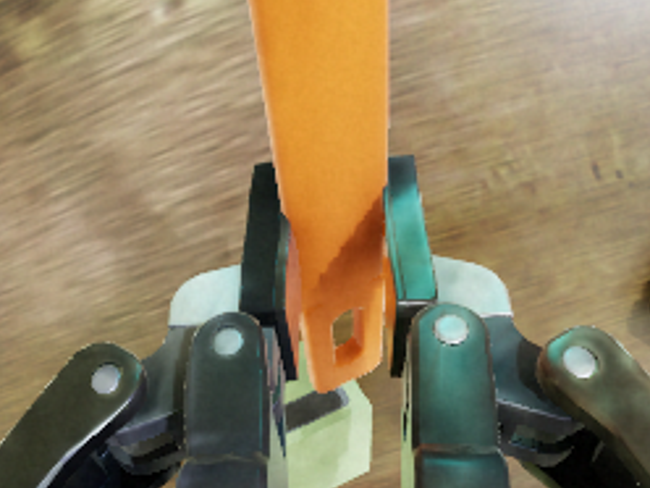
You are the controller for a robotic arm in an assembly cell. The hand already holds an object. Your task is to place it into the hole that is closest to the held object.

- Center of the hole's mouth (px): (305, 409)
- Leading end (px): (345, 373)
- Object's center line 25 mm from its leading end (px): (343, 333)
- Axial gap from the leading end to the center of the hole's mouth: 19 mm
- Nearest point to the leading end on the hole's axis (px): (301, 377)
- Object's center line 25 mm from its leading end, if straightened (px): (343, 320)
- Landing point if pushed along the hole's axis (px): (346, 406)

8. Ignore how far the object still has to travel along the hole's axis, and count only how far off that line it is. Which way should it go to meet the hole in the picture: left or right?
Left

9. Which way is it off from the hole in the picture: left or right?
Right

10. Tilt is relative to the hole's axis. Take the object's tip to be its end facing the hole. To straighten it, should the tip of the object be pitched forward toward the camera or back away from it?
The tip should be pitched forward toward the camera.

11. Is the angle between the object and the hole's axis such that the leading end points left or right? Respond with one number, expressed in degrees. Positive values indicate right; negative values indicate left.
1.3
